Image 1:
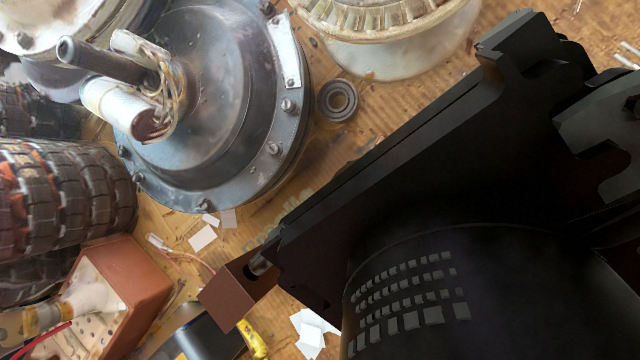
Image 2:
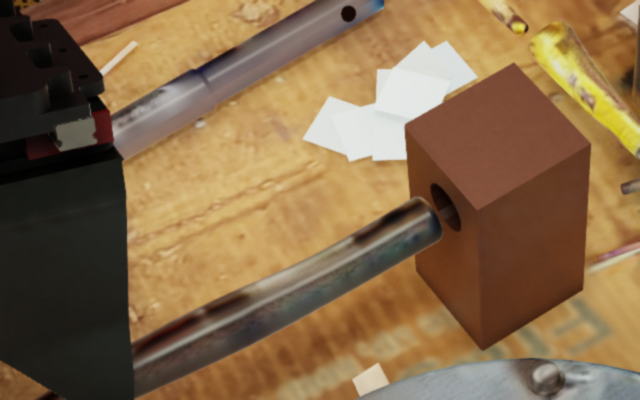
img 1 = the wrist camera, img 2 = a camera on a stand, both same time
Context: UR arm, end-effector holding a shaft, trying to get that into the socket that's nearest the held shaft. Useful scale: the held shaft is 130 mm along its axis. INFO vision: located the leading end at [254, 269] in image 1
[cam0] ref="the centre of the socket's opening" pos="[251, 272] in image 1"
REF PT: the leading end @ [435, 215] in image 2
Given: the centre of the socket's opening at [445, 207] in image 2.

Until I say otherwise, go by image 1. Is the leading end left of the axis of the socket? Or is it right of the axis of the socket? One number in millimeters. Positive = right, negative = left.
0.0
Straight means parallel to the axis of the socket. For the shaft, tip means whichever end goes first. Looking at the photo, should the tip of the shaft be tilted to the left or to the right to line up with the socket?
To the right.
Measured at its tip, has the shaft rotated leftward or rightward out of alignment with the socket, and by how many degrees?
Leftward, 4°
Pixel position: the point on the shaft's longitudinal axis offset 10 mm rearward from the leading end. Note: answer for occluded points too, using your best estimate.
[262, 261]
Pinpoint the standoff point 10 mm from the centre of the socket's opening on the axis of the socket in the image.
[258, 264]
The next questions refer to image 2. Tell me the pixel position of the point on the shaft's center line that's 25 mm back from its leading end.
[356, 255]
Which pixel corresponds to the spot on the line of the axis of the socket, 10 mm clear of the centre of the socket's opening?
[415, 225]
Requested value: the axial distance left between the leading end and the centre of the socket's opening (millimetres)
3.7
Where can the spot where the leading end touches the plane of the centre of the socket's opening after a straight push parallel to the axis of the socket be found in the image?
[445, 208]
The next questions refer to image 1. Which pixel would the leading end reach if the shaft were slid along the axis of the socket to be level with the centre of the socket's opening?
[251, 272]
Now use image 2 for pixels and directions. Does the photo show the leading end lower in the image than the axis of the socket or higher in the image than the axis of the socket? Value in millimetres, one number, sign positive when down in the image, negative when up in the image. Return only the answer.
0.3
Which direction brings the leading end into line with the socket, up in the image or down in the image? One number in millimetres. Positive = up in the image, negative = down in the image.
0.3
